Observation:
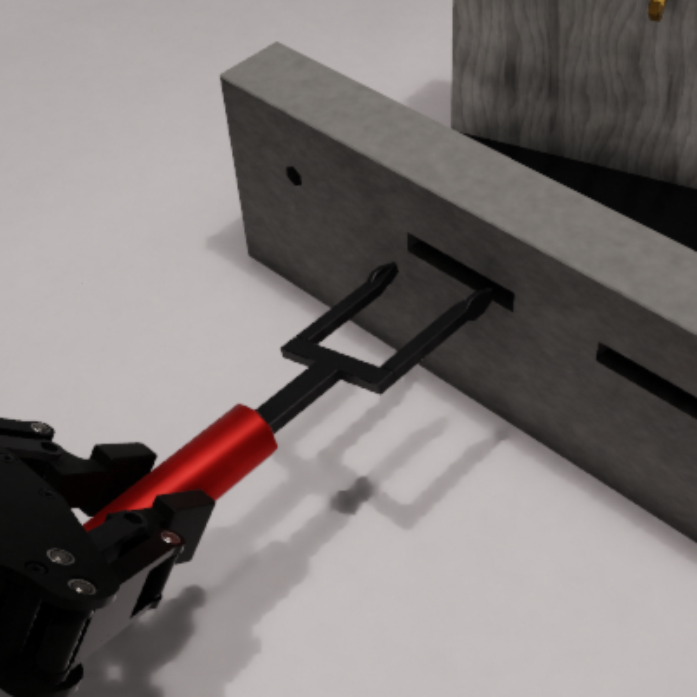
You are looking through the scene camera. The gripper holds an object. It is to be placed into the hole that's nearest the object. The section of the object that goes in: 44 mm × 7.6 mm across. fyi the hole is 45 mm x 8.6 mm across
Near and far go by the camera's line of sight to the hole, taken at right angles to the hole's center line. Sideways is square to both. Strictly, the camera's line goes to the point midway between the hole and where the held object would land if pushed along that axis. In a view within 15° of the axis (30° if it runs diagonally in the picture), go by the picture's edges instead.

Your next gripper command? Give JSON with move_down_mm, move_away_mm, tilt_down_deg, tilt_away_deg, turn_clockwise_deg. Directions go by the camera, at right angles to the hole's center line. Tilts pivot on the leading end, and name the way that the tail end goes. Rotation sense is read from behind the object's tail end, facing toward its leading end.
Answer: {"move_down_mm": 1.6, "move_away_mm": -0.9, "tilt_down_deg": 0, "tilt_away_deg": 1, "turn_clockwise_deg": 18}

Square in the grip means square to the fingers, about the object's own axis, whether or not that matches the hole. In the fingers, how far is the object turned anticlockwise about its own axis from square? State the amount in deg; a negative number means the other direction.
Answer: 17
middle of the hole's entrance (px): (459, 271)
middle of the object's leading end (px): (441, 279)
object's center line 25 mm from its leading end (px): (390, 320)
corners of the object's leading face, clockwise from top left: (392, 260), (492, 287), (495, 299), (395, 271)
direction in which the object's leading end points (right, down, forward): [0.67, -0.55, 0.50]
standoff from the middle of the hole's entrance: 0.0066 m
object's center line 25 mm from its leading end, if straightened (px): (389, 321)
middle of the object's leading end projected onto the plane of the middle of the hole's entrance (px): (454, 268)
